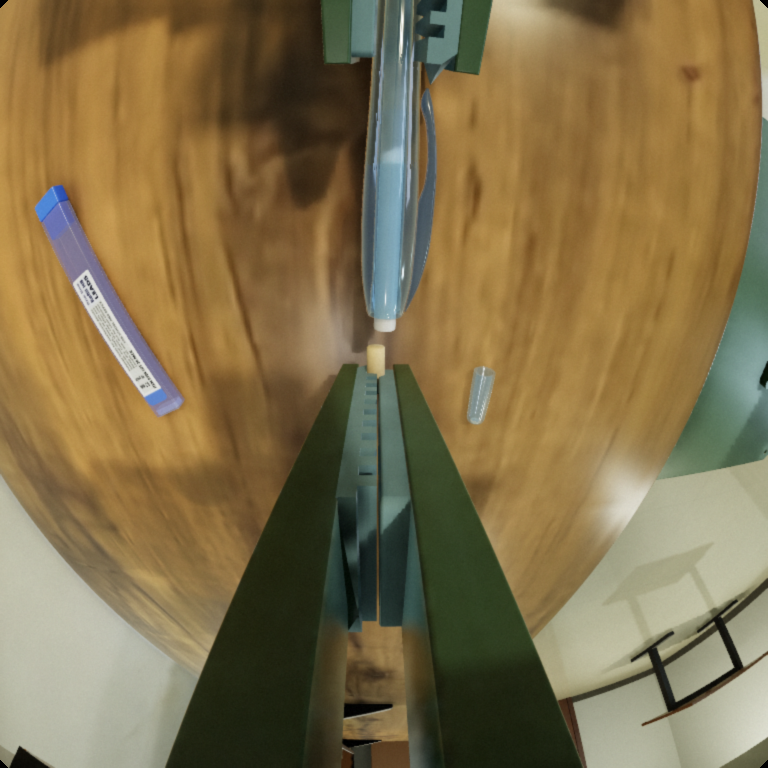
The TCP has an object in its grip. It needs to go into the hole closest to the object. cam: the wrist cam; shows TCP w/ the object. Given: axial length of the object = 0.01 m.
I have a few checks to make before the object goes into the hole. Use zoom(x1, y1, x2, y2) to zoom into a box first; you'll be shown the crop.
zoom(320, 310, 420, 410)
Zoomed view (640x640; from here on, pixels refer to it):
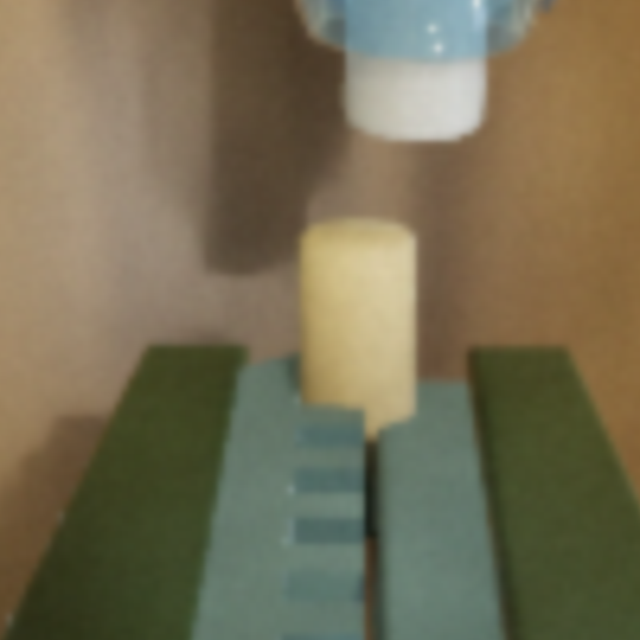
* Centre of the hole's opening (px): [412, 120]
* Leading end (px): [357, 230]
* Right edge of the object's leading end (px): [416, 231]
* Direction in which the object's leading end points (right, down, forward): [0.01, -0.94, -0.34]
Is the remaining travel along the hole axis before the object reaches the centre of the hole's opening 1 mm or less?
No
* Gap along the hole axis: 3 mm
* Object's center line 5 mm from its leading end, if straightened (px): [353, 380]
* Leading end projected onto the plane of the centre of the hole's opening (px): [360, 139]
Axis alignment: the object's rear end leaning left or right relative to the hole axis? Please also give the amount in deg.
1° right
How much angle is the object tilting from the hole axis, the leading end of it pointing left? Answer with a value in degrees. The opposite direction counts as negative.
1
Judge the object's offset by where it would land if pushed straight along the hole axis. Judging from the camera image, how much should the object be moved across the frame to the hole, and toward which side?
2 mm toward the right
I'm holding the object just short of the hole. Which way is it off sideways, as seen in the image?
Left.
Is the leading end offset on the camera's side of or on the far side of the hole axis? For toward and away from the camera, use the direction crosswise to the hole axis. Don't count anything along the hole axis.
Camera's side
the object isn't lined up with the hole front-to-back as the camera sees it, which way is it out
forward, toward the camera
